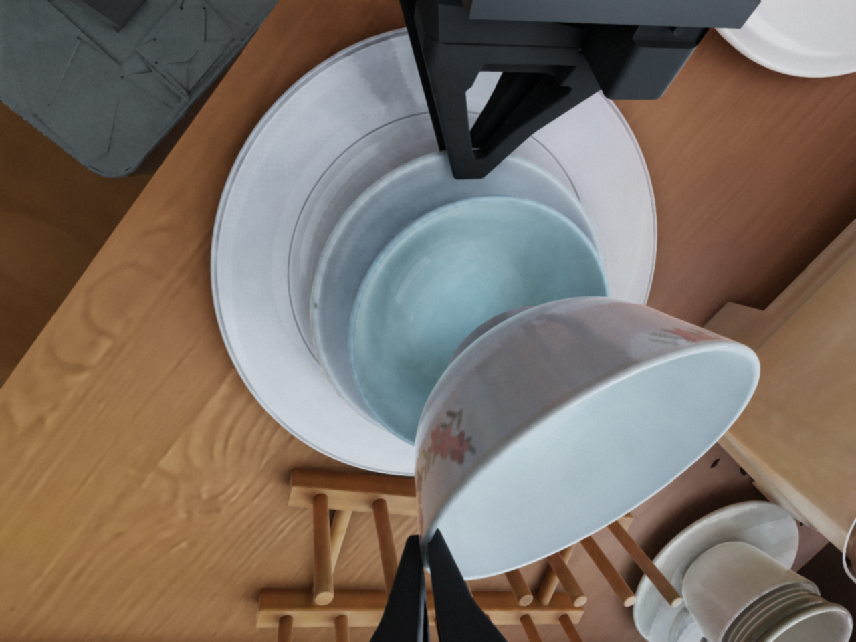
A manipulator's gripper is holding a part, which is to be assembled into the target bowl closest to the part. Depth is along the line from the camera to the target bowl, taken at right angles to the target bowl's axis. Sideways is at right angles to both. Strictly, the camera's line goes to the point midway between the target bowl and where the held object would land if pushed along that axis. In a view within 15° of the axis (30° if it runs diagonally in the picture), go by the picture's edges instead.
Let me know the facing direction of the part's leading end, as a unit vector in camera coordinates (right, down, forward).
[-0.37, -0.63, 0.68]

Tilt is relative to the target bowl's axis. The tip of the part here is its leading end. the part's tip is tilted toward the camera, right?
yes

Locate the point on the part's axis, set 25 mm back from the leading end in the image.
[538, 403]

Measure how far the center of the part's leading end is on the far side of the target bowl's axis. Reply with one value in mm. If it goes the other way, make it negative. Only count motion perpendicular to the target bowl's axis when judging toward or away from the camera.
4.6

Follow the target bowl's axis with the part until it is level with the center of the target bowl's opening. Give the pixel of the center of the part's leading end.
[493, 344]

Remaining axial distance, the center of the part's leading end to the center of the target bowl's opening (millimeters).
11.7 mm

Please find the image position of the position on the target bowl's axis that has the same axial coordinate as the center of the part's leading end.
[498, 348]

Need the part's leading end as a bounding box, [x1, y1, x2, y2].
[445, 304, 560, 399]

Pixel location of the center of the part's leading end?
[504, 355]

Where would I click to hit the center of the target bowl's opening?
[488, 337]
